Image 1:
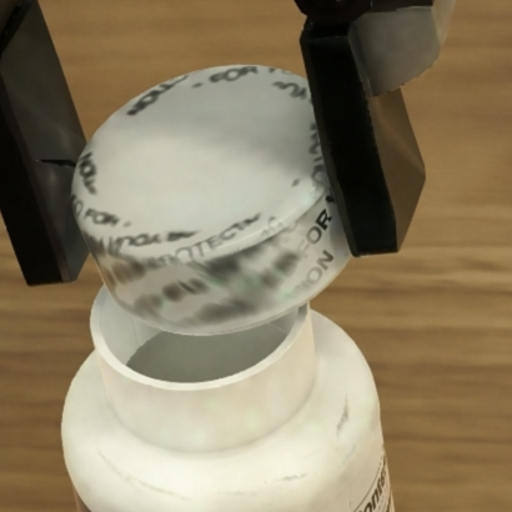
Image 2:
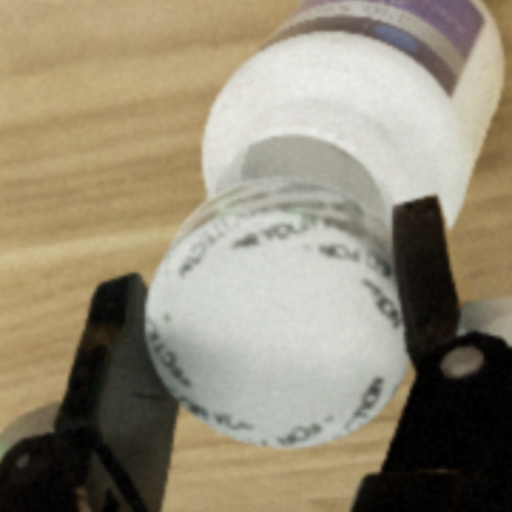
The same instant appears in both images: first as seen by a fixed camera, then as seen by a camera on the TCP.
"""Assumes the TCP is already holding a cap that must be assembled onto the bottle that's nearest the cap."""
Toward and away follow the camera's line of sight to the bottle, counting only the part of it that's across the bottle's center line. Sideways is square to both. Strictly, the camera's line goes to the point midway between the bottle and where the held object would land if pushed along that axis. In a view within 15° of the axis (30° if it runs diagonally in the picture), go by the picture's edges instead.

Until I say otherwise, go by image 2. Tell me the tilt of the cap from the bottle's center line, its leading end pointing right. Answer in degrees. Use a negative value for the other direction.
-6
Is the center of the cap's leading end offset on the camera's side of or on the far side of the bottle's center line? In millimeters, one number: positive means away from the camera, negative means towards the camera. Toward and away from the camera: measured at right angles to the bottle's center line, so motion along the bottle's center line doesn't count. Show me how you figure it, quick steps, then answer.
Image 2: leading end at (287, 287), bottle at (299, 217)
Image 1: leading end at (236, 242), bottle at (198, 310)
Let g be the gap along the axis, d the offset away from image 2's camera, and s the offset to the right in image 2
s ≈ 3.9 mm
In image 2 it looks 10.6 mm out along the axis: 0.47 g + 0.88 d - 0.02 s = 10.6
In image 1 it looks 8.5 mm out along the axis: 0.71 g + 0.32 d + 0.62 s = 8.5
Solving: g = 4.1 mm, d = 10.0 mm
So: 10.0
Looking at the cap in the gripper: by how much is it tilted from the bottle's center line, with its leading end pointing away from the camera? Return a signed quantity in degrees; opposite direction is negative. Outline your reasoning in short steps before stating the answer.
Leading end at (287, 287)
10 mm back along its center line: (280, 315)
If it were straight, that would be at (270, 317)
The difference has a component of 6.1 px towards the camera
At about 5.53 px/mm, that's 6.1 / 5.53 = 1.1 mm
Its rear end leans asin(1.1 / 10) = 6° that way, so its leading end points away from the camera
So: 6
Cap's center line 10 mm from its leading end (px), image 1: (216, 192)
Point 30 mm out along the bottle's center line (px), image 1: (169, 156)
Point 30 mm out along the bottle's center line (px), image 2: (246, 305)
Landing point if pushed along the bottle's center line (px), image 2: (293, 276)
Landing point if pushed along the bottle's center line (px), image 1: (240, 262)
